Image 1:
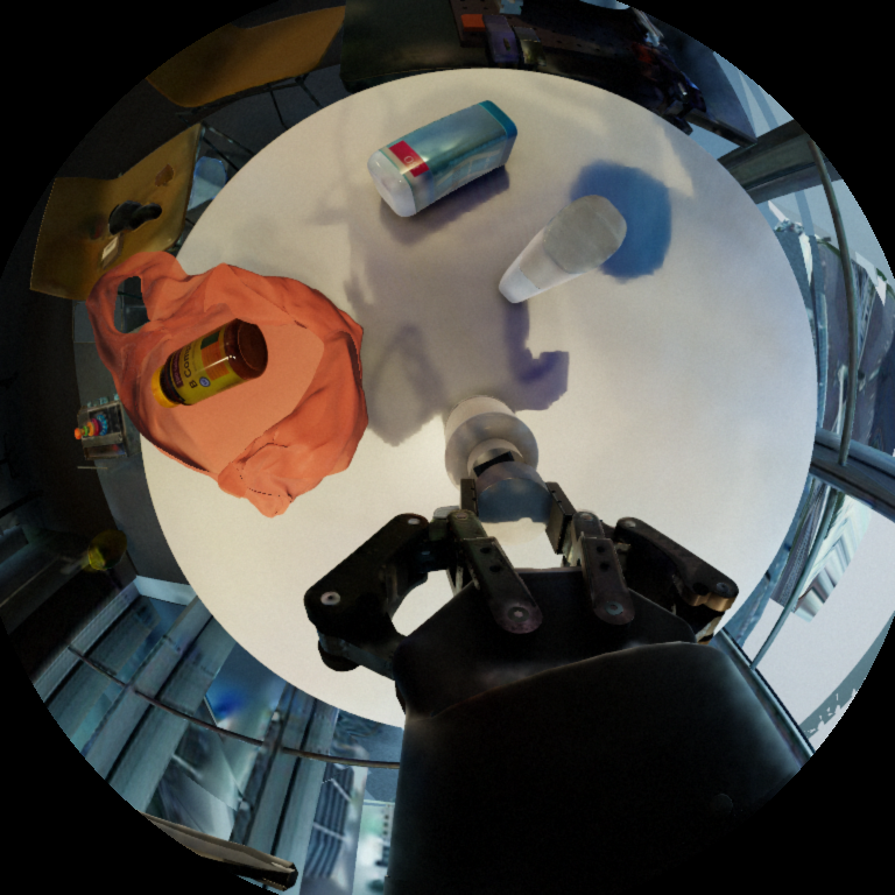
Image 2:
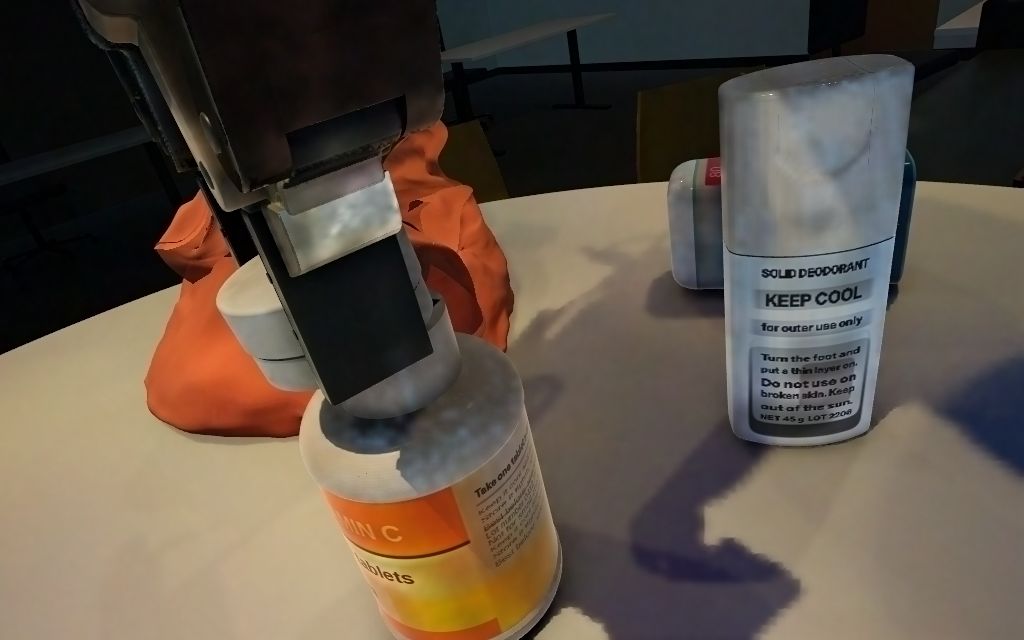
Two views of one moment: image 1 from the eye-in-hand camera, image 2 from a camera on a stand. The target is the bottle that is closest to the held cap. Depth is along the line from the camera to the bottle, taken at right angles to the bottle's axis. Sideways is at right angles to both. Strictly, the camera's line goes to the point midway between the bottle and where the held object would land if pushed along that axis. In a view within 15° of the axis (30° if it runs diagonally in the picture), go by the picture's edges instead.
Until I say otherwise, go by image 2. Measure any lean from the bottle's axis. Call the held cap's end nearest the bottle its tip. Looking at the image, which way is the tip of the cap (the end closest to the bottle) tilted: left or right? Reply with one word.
right
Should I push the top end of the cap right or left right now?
Right
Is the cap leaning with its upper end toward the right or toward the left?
Its upper end is leaning toward the left.
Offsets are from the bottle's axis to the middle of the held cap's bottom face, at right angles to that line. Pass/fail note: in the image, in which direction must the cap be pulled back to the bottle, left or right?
Right
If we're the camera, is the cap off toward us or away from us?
toward us
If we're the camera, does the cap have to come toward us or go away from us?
away from us
